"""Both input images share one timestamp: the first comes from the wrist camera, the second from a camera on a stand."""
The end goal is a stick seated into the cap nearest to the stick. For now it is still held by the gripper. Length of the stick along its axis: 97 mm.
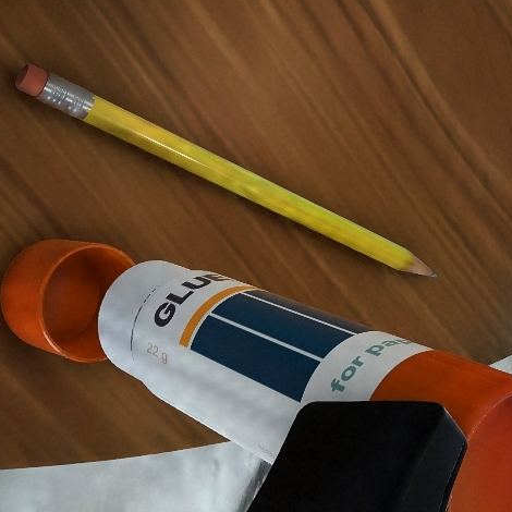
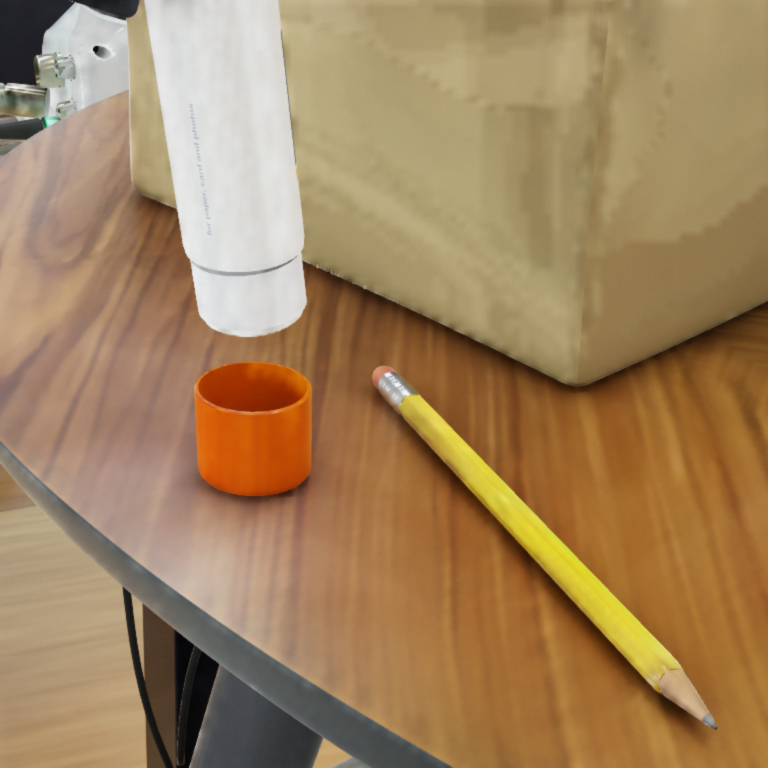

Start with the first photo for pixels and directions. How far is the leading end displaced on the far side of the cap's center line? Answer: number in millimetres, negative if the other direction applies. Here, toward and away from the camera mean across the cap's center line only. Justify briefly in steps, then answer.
The first photo: leading end at (144, 314), cap at (93, 302)
The second photo: leading end at (254, 315), cap at (252, 387)
Let g be the gap along the axis, d the offset away from the first photo's camera, and s the offset downward in the first photo
s ≈ 0.4 mm
In the first photo it looks 11.0 mm out along the axis: 0.47 g + 0.88 d = 11.0
In the second photo it looks 16.4 mm out along the axis: 0.88 g - 0.42 d - 0.21 s = 16.4
Solving: g = 19.7 mm, d = 2.0 mm
Answer: +2.0

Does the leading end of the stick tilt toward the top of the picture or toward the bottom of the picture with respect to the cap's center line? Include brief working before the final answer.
Leading end at (144, 314)
50 mm back along its center line: (288, 374)
If it were straight, that would be at (293, 344)
The difference has a component of 30.3 px toward the bottom of the picture
At about 5.98 px/mm, that's 30.3 / 5.98 = 5.1 mm
Its back end leans asin(5.1 / 50) = 6° that way, so its leading end points toward the top of the picture
Answer: Up
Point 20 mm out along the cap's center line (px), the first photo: (137, 311)
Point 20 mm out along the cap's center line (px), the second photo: (251, 310)
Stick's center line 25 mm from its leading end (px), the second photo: (242, 215)
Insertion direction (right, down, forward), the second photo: [-0.02, 0.88, 0.47]
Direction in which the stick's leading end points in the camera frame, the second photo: [0.06, 0.85, 0.52]
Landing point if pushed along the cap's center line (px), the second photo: (255, 391)
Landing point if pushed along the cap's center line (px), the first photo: (101, 306)

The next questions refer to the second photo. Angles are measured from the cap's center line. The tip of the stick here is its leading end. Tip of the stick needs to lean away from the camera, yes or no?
No
